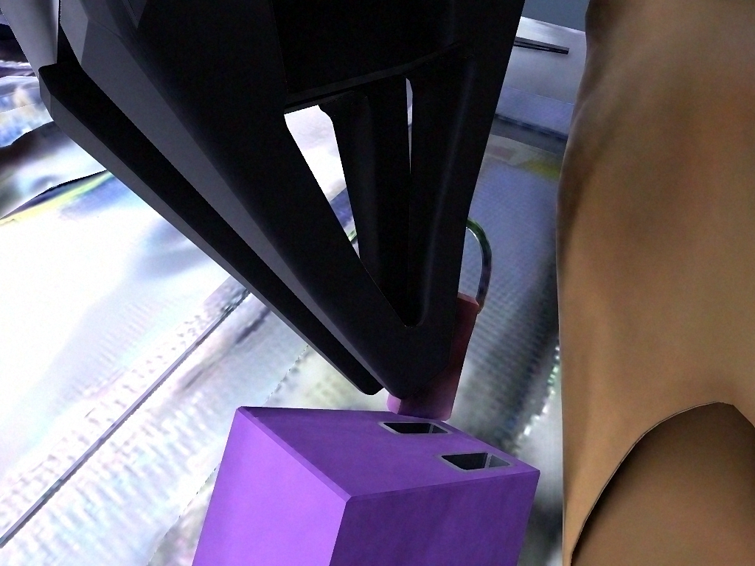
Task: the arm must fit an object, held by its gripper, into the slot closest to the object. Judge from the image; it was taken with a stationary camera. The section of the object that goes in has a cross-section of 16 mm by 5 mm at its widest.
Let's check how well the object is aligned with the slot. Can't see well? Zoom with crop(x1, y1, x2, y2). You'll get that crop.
crop(230, 180, 550, 500)
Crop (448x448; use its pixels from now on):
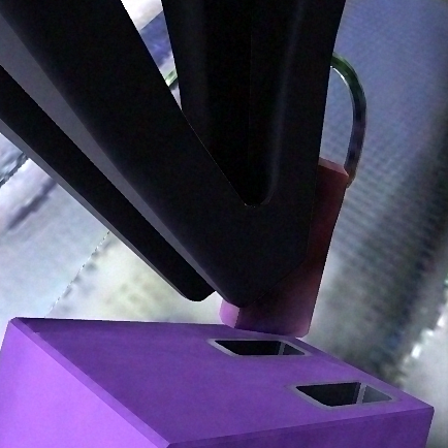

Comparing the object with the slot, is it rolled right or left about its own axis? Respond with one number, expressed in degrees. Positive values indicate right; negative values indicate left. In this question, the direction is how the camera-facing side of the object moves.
-8

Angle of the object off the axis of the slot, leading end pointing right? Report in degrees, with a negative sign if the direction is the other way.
1

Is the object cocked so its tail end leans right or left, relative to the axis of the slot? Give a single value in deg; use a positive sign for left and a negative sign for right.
1

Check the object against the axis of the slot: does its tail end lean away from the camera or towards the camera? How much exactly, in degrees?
4° away

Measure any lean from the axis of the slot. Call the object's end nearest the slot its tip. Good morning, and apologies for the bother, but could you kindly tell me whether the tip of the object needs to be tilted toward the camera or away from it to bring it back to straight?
Away
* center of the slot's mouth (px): (261, 347)
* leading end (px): (263, 330)
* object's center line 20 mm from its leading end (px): (293, 207)
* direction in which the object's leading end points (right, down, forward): [-0.26, 0.96, -0.10]
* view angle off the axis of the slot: 76°
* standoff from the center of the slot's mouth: 0.0027 m
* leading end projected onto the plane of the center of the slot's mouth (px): (258, 346)
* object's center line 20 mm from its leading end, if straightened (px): (295, 208)
